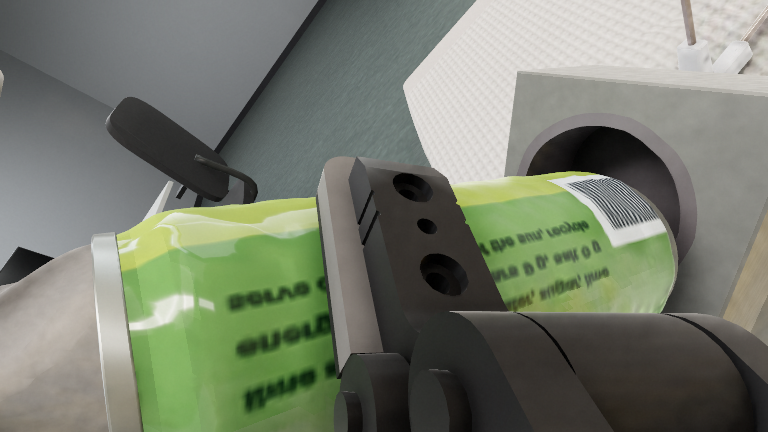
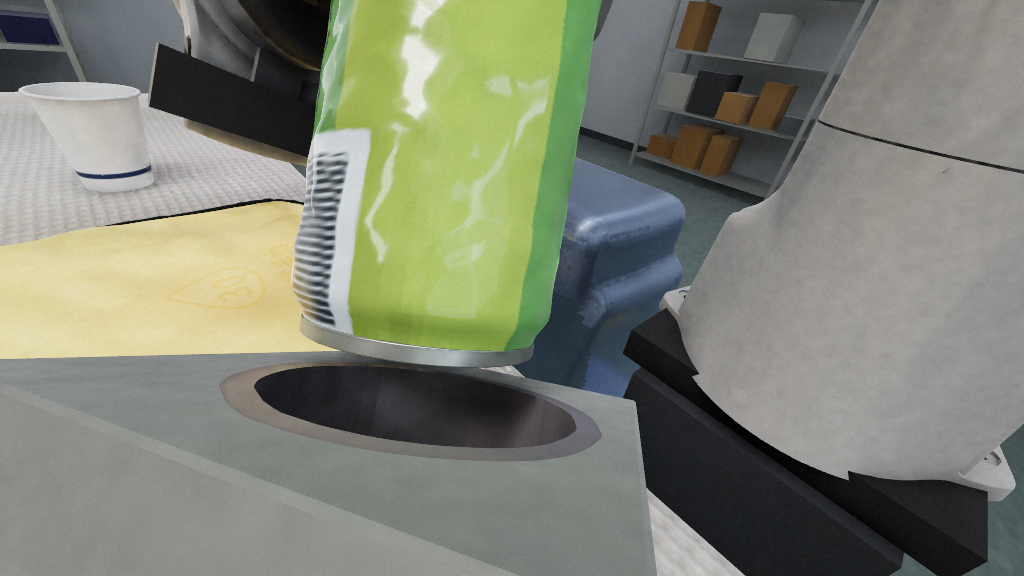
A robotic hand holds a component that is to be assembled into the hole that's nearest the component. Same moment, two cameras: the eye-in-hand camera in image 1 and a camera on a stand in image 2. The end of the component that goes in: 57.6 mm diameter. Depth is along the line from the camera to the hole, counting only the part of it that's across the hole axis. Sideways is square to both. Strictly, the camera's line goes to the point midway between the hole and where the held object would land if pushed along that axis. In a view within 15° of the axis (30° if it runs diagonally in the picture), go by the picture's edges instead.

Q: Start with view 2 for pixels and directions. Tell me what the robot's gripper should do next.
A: Swing the component's back end 7° away from the viewer, pivoting on its leading end. Shift the component 3.3 mm to the right and 14.8 mm toward the viewer. Then slide it straight in.
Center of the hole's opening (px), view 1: (589, 206)
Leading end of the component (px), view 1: (593, 251)
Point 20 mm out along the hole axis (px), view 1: (556, 218)
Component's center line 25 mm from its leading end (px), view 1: (549, 264)
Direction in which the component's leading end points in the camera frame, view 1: [0.83, -0.12, 0.54]
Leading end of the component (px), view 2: (423, 337)
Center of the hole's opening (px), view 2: (428, 395)
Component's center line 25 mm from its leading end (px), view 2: (439, 232)
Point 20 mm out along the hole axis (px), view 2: (447, 295)
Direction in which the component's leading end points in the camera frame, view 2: [-0.16, 0.99, 0.03]
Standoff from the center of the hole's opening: 9.9 mm
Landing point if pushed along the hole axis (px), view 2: (415, 379)
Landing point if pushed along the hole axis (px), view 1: (608, 244)
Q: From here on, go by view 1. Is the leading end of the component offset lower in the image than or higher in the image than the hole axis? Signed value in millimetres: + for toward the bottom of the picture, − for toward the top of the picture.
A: 15.1
